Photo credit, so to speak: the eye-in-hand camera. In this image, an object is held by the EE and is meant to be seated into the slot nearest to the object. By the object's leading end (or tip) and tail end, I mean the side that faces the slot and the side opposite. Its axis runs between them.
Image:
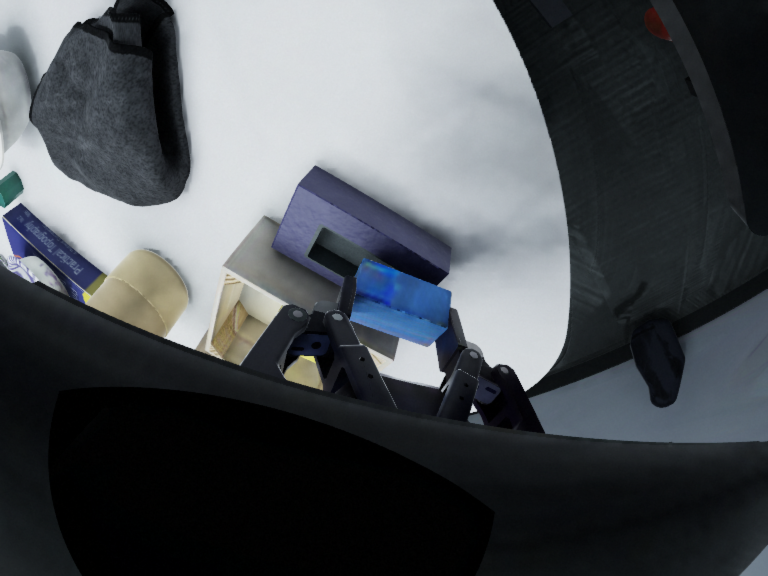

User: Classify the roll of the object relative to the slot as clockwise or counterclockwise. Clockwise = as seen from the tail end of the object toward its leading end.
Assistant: Counterclockwise

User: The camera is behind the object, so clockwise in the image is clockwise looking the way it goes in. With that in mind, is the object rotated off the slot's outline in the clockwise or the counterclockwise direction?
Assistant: It's rotated off in the counterclockwise direction.

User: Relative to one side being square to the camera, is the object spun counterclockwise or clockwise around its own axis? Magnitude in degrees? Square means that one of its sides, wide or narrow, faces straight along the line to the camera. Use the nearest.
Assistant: Clockwise, 15°

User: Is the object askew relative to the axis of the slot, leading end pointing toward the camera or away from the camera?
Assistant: Toward

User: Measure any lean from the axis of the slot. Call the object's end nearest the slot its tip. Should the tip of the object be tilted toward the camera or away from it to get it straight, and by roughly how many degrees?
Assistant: Away from the camera, 8°

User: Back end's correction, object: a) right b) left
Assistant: b

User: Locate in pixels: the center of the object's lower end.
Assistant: (401, 286)

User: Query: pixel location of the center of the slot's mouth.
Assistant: (354, 264)

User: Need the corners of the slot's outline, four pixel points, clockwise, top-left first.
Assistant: (322, 226), (404, 274), (382, 298), (306, 256)

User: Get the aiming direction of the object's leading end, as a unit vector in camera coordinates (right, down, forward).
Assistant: [0.19, -0.78, 0.60]

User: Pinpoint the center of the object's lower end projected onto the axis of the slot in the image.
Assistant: (351, 272)

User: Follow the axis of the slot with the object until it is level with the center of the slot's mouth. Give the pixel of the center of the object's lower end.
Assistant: (403, 278)

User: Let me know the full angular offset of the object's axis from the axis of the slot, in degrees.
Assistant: 9°
